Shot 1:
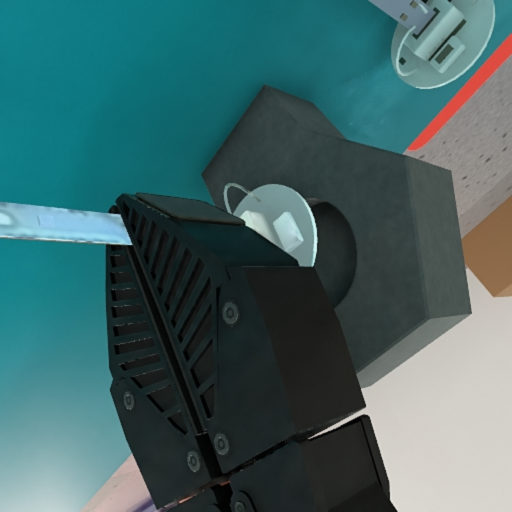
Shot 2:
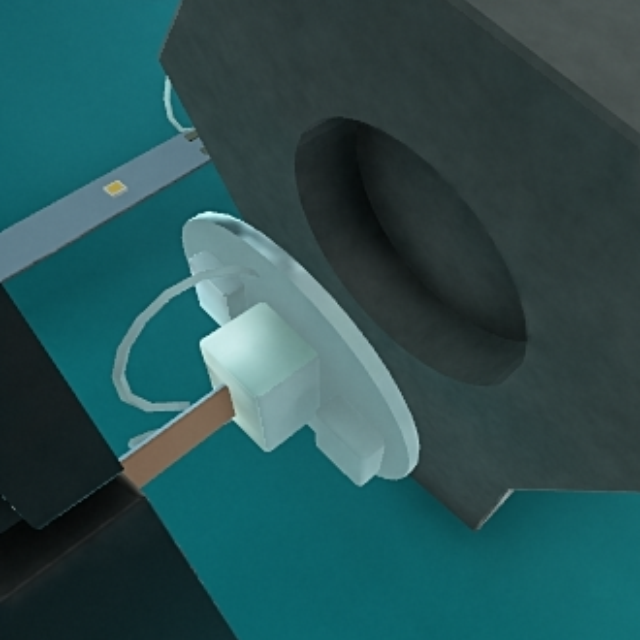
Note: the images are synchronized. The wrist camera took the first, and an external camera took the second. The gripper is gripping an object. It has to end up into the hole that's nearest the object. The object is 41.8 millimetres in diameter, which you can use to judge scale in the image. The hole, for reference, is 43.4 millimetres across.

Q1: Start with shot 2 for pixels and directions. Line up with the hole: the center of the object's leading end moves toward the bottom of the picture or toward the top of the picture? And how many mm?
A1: up, 1.5 mm

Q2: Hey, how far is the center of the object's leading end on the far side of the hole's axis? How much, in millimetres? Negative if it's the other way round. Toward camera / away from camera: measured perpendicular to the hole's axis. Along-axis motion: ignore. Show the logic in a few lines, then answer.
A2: Shot 2: leading end at (308, 350), hole at (406, 265)
Shot 1: leading end at (269, 245), hole at (306, 257)
Let g be the gap along the axis, d the offset away from shot 2's camera, and s the offset downward in shot 2
s ≈ 1.5 mm
In shot 2 it looks 17.0 mm out along the axis: 0.89 g + 0.46 d = 17.0
In shot 1 it looks -3.7 mm across the axis (down is positive): -0.96 d + 0.26 s = -3.7
Solving: g = 16.9 mm, d = 4.3 mm
So: 4.3

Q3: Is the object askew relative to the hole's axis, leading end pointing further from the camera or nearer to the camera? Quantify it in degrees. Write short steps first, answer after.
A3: If it were straight, the object would be seen about 72° from end-on
It's seen about 74° from end-on
Its tail end leans 74 - 72 = 2° further from the camera, so its leading end points nearer to the camera
So: nearer, 2°
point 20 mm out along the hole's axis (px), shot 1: (268, 256)
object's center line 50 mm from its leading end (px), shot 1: (145, 228)
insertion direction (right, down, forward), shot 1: [0.71, 0.03, 0.71]
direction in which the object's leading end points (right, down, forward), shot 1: [0.70, 0.08, 0.71]
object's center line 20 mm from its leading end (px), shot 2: (169, 449)
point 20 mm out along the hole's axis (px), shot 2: (290, 348)
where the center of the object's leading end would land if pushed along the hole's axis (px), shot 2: (402, 281)
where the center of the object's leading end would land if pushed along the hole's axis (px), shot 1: (301, 247)
